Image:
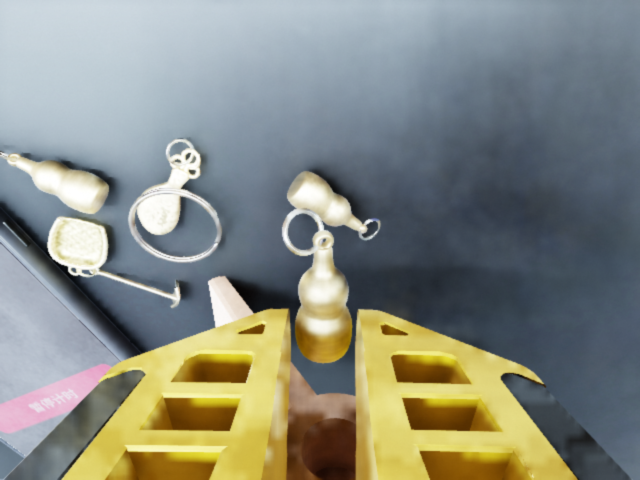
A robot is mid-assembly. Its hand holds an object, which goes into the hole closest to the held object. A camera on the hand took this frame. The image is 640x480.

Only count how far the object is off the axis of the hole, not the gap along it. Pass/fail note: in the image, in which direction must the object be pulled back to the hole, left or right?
Right
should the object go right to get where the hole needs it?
yes
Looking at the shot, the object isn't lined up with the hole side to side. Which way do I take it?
Right
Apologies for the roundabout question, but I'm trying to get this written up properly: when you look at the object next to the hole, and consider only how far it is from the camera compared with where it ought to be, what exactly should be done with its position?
Move it closer to the camera
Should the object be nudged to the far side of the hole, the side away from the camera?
No
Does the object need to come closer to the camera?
Yes.
